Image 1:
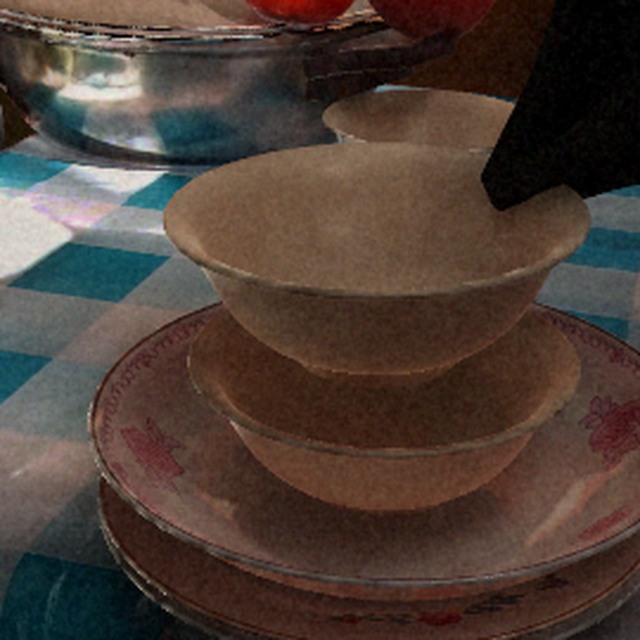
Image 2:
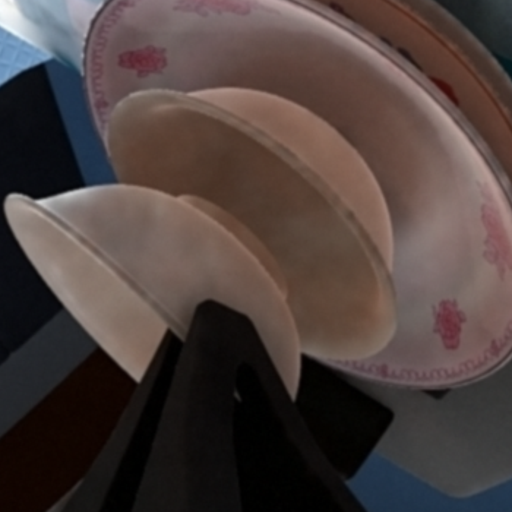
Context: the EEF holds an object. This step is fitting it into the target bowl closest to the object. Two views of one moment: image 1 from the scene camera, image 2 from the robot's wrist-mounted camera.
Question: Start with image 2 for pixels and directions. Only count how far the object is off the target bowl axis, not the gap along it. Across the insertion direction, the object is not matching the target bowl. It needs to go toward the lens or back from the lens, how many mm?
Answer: Toward the lens, 4.5 mm.

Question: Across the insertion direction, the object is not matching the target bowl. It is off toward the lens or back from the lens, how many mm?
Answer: Back from the lens, 4.5 mm.
